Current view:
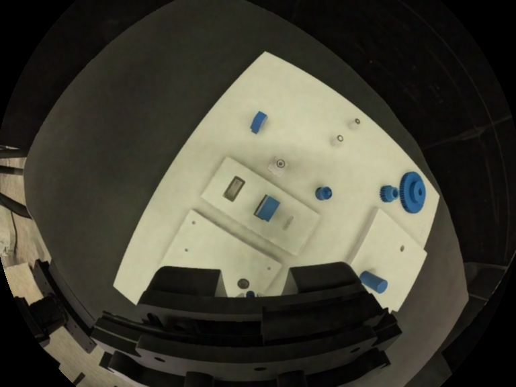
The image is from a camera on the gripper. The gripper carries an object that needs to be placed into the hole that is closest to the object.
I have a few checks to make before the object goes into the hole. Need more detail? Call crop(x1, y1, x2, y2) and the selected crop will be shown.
crop(190, 230, 290, 330)
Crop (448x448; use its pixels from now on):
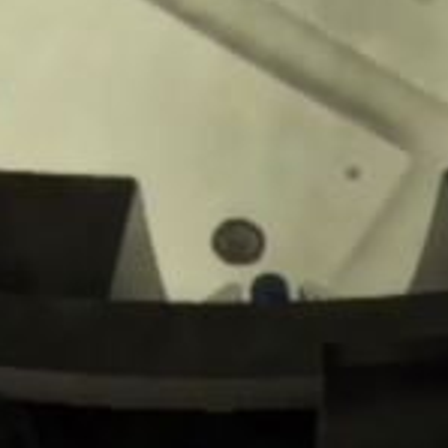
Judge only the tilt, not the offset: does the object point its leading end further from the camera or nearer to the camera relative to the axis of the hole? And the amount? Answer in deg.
Unclear from this view: somewhere between 6° nearer and 26° further. I'd look again from closer, or from another side.
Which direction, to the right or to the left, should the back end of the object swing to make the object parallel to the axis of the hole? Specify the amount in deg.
Can't tell exactly from this view: probably between 14° left and 15° right. I'd look again from closer, or from another side.
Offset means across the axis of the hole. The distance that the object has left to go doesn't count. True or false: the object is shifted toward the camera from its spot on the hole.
False
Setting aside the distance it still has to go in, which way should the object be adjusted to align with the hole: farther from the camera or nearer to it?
Nearer
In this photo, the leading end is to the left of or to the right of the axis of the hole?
Right
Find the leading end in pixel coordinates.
(269, 288)
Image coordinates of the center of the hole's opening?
(238, 242)
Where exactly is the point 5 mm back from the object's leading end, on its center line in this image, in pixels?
(269, 298)
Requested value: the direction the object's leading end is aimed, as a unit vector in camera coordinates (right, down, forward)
[-0.07, 0.08, 0.99]
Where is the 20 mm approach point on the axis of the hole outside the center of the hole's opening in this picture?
(239, 280)
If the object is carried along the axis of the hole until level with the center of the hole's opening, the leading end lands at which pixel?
(266, 254)
